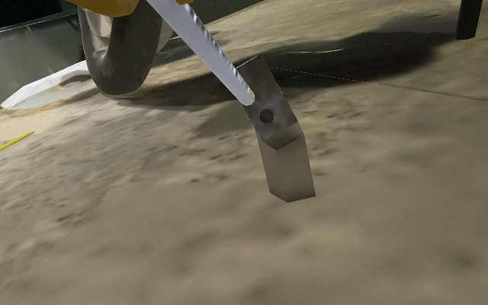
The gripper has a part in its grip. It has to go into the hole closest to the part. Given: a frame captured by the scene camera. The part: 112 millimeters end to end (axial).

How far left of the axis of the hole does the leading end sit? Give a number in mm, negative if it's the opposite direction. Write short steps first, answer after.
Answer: Leading end at [247, 98], hole at [266, 116]
Gap along the axis ≈ 32.6 mm
Pushed straight in, it lands at [260, 111]
Its miss has a component of 6.7 px left
Scale that way ≈ 2.12 px/mm
Offset = 6.7 / 2.12 = 3.2 mm
=> +3.2
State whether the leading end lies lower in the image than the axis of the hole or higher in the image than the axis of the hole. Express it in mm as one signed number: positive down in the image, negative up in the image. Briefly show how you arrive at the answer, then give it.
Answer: Leading end at [247, 98], hole at [266, 116]
Gap along the axis ≈ 32.6 mm
Pushed straight in, it lands at [260, 111]
Its miss has a component of 4.7 px up in the image
Scale that way ≈ 2.12 px/mm
Offset = 4.7 / 2.12 = 2.2 mm
=> -2.2
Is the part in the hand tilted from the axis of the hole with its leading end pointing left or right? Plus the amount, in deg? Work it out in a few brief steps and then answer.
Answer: Leading end at [247, 98]
50 mm back along its center line: [211, 54]
If it were straight, that would be at [214, 62]
The difference has a component of 2.8 px left
At about 3.51 px/mm, that's 2.8 / 3.51 = 0.8 mm
Its back end leans asin(0.8 / 50) = 1° that way, so its leading end points right
=> 1° right
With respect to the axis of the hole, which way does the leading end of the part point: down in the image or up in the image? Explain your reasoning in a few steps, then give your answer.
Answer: Leading end at [247, 98]
50 mm back along its center line: [211, 54]
If it were straight, that would be at [214, 62]
The difference has a component of 8.6 px up in the image
At about 3.56 px/mm, that's 8.6 / 3.56 = 2.4 mm
Its back end leans asin(2.4 / 50) = 3° that way, so its leading end points down in the image
=> down
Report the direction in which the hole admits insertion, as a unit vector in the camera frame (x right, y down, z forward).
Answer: [0.19, 0.07, 0.98]
